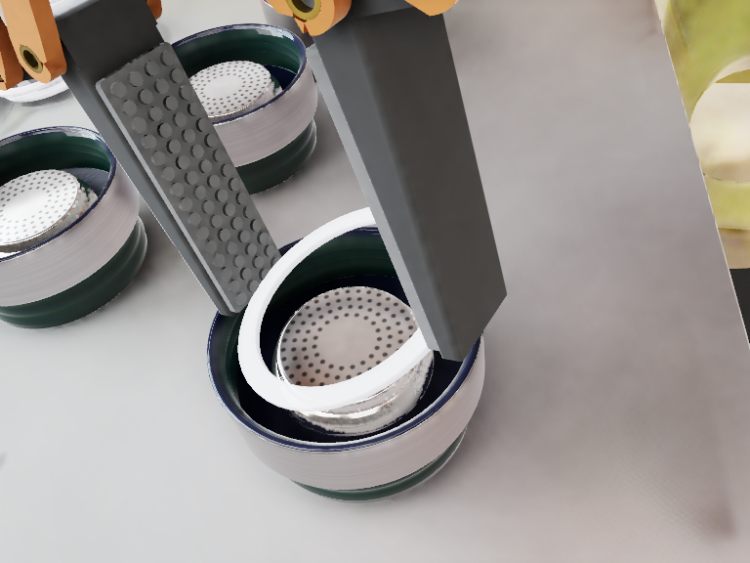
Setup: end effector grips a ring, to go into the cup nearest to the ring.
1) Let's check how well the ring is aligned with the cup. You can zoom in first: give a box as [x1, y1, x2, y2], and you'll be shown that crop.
[130, 80, 590, 540]
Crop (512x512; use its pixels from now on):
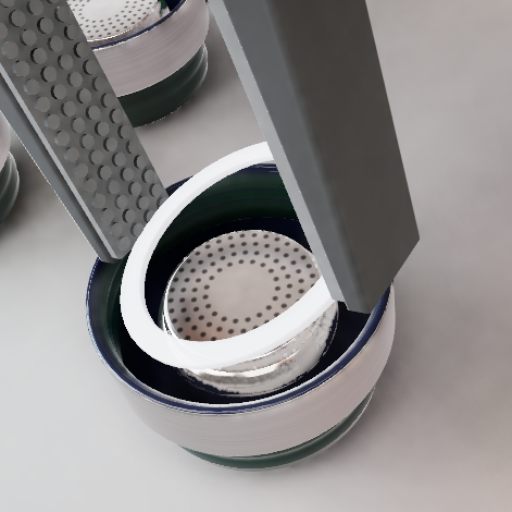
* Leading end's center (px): (243, 245)
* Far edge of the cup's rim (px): (208, 173)
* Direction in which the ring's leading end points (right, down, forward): [0.45, 0.62, 0.64]
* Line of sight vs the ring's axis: 50°
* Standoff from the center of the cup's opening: 9.9 mm
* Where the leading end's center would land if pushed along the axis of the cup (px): (251, 274)
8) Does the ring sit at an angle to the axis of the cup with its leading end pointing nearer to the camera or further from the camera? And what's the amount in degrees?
7° nearer
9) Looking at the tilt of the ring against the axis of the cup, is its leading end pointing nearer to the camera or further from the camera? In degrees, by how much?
7° nearer
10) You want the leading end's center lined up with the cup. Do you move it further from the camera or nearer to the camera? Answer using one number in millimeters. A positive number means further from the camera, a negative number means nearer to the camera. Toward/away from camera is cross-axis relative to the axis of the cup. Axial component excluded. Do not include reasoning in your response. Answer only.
1.8
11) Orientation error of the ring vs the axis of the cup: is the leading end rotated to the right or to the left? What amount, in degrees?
17° right
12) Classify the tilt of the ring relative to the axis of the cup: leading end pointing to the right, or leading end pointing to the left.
Right
